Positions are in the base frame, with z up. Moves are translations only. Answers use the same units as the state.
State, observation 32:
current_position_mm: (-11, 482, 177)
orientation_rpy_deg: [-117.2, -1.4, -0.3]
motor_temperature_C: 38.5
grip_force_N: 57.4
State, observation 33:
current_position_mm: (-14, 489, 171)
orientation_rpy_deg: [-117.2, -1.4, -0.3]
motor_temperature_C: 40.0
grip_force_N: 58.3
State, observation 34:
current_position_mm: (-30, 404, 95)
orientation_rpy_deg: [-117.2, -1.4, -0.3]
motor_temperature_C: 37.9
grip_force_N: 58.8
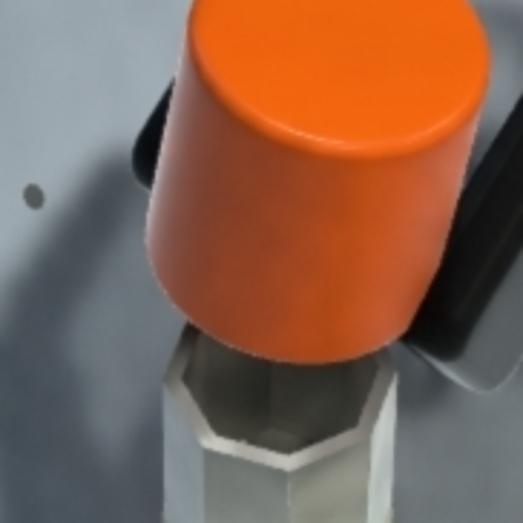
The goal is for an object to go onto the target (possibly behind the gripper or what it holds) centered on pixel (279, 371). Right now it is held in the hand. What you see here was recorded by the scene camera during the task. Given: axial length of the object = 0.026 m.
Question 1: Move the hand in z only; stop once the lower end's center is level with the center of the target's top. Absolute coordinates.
(-30, 404, 91)
